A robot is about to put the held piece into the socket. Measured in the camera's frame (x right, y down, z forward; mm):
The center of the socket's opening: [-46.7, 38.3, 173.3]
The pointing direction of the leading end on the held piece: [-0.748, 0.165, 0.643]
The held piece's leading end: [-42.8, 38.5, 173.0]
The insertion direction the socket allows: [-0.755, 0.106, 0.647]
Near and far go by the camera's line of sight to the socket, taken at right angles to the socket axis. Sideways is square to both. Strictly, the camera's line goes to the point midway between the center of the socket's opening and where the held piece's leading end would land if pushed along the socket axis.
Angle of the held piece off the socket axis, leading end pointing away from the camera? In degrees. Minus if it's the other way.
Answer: 1

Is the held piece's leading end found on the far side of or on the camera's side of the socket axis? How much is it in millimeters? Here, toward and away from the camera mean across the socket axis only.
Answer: far side, 2.3 mm

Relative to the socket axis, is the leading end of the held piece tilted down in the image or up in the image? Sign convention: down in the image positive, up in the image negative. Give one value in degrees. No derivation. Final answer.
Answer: 3
